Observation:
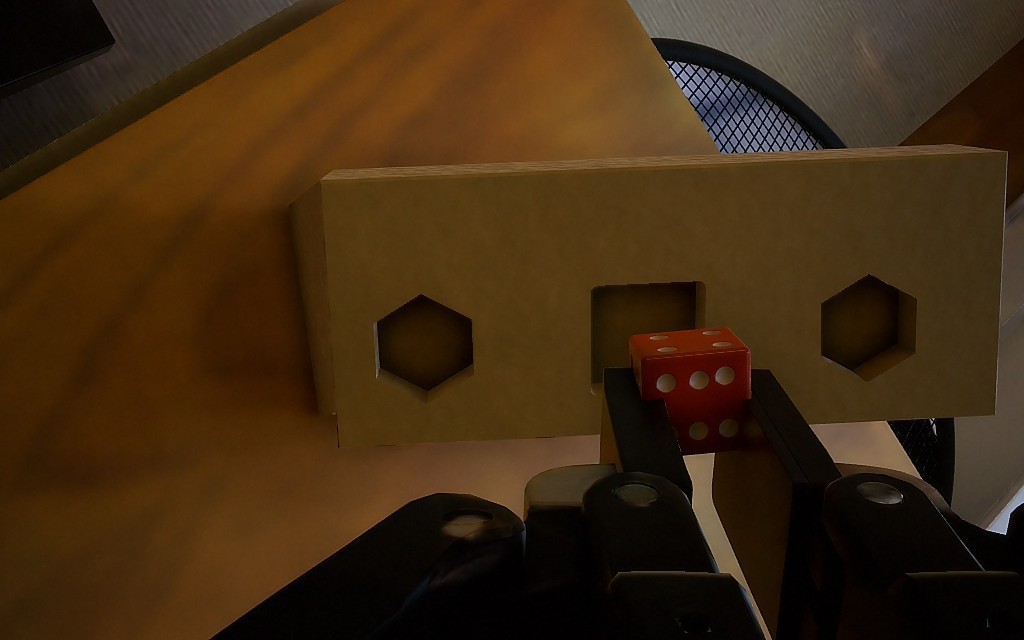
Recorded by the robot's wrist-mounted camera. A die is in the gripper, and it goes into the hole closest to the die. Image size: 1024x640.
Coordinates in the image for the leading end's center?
(679, 377)
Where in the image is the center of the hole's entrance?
(647, 338)
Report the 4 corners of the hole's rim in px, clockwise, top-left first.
(588, 286), (705, 280), (706, 390), (591, 395)
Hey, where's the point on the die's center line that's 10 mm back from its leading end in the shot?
(694, 395)
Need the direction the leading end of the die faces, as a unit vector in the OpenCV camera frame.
[-0.05, -0.19, 0.98]
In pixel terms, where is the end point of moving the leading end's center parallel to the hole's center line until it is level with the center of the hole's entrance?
(639, 324)
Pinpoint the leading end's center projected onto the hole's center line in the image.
(690, 395)
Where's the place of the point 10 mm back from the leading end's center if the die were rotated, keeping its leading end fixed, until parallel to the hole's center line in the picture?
(693, 395)
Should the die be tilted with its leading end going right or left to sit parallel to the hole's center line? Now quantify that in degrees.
0°
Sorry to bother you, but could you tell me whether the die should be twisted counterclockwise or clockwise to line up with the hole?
Clockwise
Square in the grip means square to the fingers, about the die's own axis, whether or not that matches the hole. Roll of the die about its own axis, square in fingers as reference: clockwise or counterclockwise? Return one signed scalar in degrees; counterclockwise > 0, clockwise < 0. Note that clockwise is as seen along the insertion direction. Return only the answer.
+5
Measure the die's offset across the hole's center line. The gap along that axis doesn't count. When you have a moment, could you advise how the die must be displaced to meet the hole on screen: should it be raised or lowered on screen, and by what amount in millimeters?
Lowered, 2.7 mm
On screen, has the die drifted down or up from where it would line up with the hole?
Up
